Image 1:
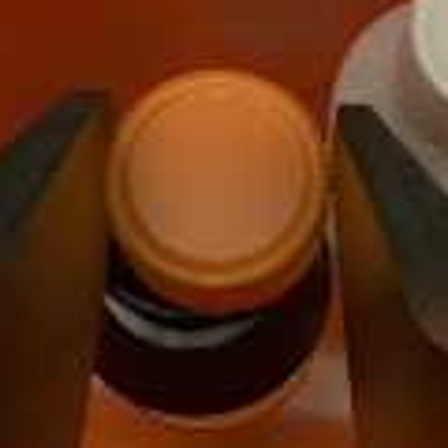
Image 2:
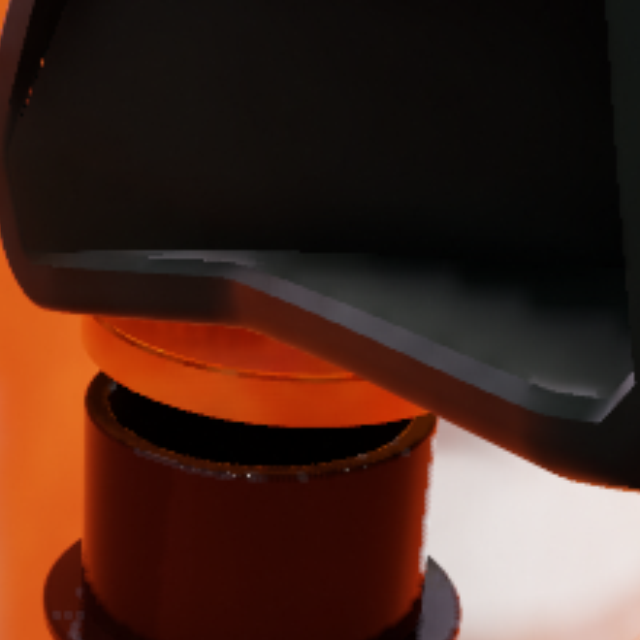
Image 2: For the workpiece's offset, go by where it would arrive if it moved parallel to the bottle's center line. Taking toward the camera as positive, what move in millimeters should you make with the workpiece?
5.7 mm

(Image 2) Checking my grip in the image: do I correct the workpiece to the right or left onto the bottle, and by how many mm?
Left, 1.8 mm
